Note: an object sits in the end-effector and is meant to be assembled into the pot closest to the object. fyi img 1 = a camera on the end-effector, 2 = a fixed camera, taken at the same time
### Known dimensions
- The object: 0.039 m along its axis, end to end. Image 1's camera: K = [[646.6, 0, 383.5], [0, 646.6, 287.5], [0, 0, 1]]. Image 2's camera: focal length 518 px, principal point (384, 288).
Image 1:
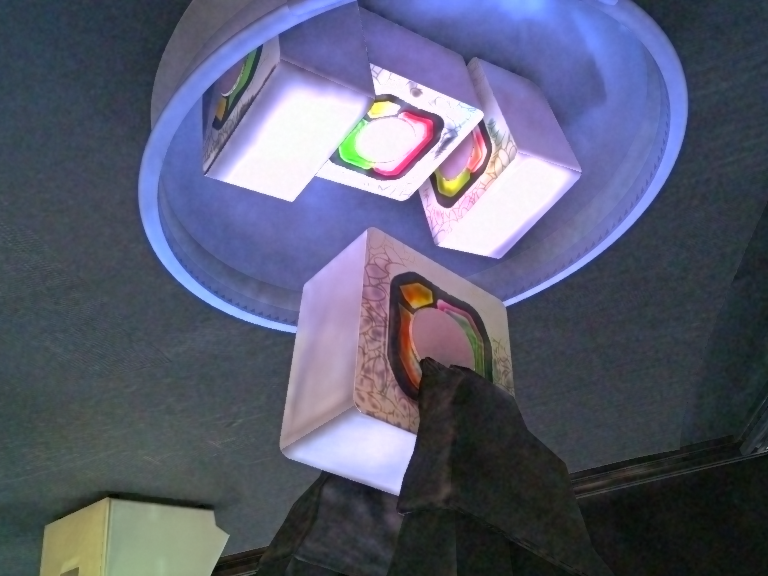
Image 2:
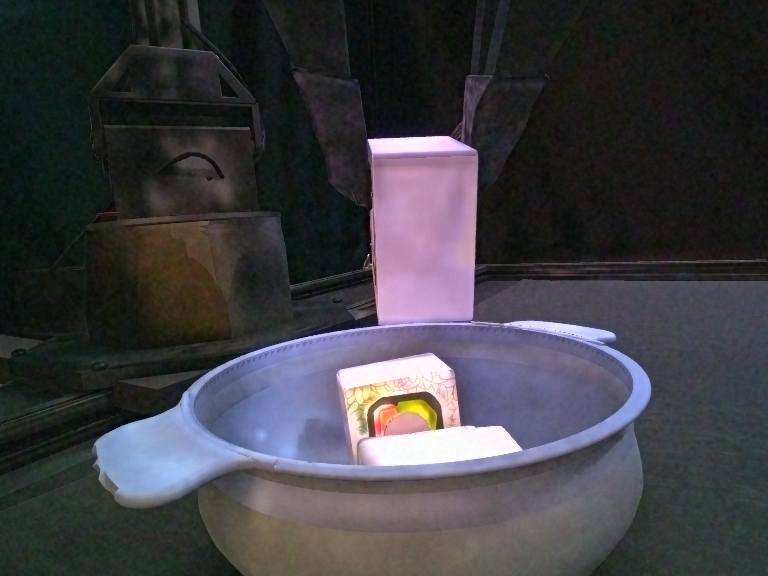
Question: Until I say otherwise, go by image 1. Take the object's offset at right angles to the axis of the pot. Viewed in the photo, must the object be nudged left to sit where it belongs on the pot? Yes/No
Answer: No
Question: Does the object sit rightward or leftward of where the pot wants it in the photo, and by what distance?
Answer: Leftward, 6.3 mm
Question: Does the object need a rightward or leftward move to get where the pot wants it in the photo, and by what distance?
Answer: Rightward, 6.3 mm
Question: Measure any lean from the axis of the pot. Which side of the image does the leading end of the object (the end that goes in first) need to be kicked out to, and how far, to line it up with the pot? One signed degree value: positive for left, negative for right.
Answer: 10°
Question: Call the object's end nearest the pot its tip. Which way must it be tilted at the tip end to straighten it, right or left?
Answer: left
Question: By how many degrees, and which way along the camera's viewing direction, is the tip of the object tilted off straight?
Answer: 9° away from the camera
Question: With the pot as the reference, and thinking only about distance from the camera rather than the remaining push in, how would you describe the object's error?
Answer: Closer to the camera than the target
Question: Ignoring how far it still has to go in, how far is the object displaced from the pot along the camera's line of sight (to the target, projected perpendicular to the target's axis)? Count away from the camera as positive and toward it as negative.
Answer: -2.2 mm
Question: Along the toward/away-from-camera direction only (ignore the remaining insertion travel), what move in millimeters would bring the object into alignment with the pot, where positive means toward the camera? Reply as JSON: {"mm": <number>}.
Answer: {"mm": -2.2}
